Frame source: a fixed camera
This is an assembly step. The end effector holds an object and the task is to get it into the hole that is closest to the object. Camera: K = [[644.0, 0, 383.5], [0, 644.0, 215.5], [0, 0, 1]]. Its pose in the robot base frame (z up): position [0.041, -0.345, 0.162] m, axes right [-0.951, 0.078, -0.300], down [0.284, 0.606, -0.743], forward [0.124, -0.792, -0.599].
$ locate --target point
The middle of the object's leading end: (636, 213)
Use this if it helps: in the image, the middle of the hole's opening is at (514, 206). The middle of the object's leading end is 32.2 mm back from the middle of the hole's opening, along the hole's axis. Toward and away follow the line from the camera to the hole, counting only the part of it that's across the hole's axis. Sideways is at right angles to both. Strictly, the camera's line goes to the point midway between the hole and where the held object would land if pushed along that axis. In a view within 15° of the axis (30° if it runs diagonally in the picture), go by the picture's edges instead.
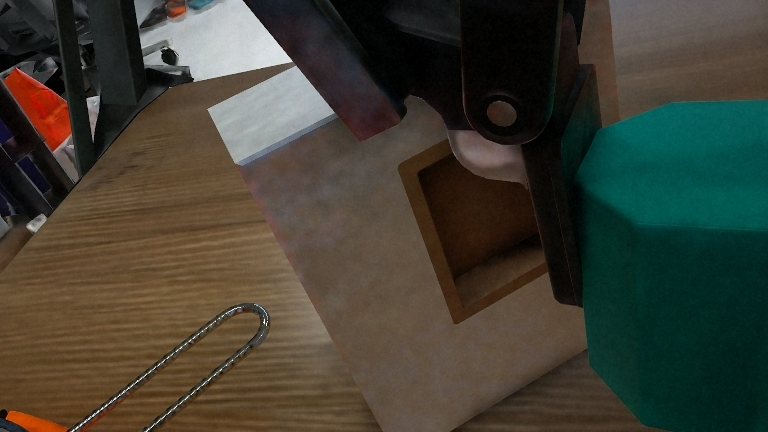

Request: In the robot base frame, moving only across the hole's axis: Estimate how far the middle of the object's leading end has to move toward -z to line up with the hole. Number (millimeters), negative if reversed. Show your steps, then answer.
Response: Move toward the bottom of the picture ≈ 13.7 mm, along [0.81, 0.29, -0.51]
Move away from the viewer ≈ 6.6 mm, along [-0.48, -0.17, -0.86]
z: 13.7 × -0.51 + 6.6 × -0.86 = -12.7 mm
Answer: 12.7
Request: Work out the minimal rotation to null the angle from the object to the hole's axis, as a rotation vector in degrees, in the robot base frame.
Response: [-5, -2, 4]
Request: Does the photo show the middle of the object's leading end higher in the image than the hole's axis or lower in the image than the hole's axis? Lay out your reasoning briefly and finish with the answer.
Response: Leading end at (636, 213), hole at (514, 206)
Gap along the axis ≈ 32.2 mm
Pushed straight in, it lands at (536, 146)
Its miss has a component of 60.7 px toward the top of the picture
Scale that way ≈ 4.42 px/mm
Offset = 60.7 / 4.42 = 13.7 mm
Answer: higher
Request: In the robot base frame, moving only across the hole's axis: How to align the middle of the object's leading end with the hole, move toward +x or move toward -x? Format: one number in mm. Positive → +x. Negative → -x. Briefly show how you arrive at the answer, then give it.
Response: Move toward the bottom of the picture ≈ 13.7 mm, along [0.81, 0.29, -0.51]
Move away from the viewer ≈ 6.6 mm, along [-0.48, -0.17, -0.86]
x: 13.7 × 0.81 + 6.6 × -0.48 = 7.9 mm
Answer: 7.9
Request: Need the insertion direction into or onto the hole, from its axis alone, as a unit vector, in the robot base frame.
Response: [0.33, -0.94, 0.00]
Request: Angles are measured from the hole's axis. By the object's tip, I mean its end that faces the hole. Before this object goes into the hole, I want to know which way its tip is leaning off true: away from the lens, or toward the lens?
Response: Away from the lens
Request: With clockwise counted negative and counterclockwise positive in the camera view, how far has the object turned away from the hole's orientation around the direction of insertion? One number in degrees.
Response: -6°
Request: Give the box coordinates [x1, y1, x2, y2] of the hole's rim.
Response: [416, 88, 594, 309]
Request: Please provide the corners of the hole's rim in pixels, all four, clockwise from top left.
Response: (416, 172), (573, 88), (594, 233), (463, 309)
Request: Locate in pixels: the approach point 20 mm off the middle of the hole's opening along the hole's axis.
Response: (566, 250)
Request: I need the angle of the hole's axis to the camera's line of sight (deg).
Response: 45 degrees
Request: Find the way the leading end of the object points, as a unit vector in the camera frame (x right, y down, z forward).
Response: [-0.29, -0.43, 0.85]
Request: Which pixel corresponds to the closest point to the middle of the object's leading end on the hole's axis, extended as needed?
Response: (605, 282)
